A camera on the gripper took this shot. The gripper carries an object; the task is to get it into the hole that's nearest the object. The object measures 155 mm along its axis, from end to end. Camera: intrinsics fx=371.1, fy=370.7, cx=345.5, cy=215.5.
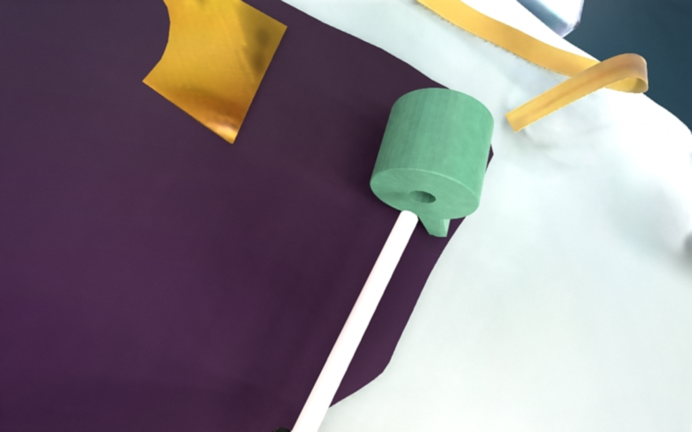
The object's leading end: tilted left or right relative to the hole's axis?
right
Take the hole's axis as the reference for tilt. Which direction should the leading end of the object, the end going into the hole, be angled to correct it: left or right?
left
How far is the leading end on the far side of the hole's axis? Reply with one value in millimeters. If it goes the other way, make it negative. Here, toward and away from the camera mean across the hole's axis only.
0
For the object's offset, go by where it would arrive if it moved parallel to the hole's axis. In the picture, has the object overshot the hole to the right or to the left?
It has overshot to the left.
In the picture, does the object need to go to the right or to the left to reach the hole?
It needs to go to the right.
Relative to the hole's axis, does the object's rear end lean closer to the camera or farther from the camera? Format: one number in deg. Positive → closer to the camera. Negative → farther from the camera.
1
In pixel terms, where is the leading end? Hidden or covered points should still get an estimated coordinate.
(410, 214)
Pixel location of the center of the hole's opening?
(422, 197)
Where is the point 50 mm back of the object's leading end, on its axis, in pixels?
(360, 315)
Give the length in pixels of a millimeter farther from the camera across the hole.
0.9
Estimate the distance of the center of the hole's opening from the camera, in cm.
17.5 cm
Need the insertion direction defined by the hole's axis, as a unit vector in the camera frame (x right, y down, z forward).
[0.28, -0.91, 0.31]
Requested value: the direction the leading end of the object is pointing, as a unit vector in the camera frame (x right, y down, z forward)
[0.46, -0.84, 0.29]
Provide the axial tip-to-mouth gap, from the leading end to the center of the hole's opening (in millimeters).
10 mm
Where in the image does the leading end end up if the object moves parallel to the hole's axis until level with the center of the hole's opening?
(415, 195)
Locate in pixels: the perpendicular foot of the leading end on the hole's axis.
(417, 216)
